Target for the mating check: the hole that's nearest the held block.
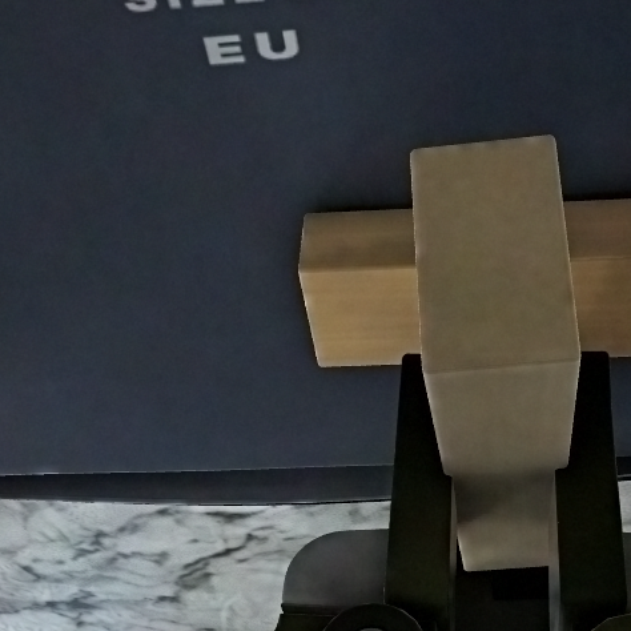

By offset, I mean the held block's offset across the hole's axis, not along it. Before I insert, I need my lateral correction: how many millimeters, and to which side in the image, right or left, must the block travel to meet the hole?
5.3 mm, right
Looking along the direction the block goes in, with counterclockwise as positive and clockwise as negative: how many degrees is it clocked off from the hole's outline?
3°
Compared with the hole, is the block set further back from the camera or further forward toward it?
Further back
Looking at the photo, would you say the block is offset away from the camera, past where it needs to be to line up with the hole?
Yes
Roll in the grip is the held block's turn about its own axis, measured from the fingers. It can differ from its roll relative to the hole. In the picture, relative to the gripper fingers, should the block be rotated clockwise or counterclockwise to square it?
It should be rotated clockwise.
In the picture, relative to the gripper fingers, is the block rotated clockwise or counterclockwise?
It's rotated counterclockwise.
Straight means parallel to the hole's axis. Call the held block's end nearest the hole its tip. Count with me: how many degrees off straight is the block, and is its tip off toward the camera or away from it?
15 degrees, away from the camera.
